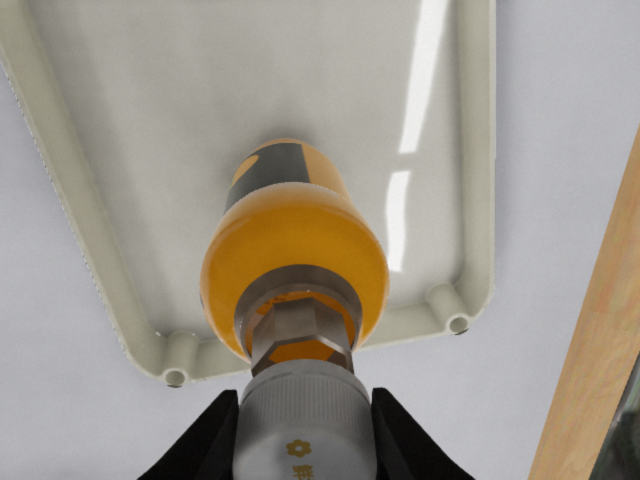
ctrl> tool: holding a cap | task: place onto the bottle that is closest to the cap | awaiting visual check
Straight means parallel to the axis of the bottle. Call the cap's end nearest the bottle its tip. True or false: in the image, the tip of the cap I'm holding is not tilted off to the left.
True
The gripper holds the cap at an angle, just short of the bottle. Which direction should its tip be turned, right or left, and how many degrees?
Left, 4 degrees
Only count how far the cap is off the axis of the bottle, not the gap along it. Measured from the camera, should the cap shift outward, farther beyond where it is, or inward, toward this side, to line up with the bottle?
Inward
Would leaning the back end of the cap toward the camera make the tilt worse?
No
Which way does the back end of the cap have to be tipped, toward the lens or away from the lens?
Toward the lens
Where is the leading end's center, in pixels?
[305, 408]
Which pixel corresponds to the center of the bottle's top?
[304, 377]
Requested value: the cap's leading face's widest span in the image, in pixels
130
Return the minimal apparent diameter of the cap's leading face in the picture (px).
94
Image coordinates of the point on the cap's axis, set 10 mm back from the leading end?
[305, 443]
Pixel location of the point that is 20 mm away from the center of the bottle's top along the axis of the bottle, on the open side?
[310, 444]
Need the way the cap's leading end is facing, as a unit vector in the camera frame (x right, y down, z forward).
[-0.02, -0.47, 0.88]
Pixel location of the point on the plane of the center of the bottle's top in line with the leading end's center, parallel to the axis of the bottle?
[304, 397]
